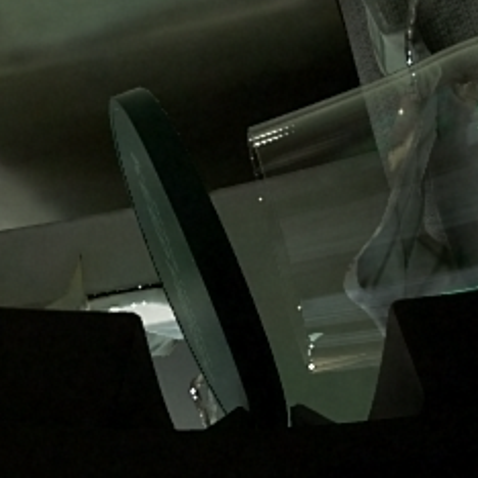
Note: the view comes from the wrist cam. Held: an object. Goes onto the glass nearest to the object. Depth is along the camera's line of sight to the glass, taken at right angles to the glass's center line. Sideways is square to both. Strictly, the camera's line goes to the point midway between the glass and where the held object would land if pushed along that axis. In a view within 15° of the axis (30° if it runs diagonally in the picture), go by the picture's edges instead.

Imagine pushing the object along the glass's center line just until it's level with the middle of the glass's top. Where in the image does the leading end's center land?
[282, 248]

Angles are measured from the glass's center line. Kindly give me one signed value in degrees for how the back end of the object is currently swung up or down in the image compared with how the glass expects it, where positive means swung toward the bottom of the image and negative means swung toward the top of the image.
+9°

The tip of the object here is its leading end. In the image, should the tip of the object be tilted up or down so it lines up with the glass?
down

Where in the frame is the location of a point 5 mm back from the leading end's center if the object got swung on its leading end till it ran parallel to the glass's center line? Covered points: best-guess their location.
[181, 271]

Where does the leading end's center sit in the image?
[202, 266]

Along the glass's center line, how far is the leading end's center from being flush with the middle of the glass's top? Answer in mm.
18.6 mm

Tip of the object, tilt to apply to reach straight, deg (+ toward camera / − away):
11°

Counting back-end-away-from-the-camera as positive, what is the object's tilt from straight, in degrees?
-11 degrees

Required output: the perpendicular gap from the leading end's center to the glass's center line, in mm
30.8 mm

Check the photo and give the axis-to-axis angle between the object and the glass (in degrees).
14°
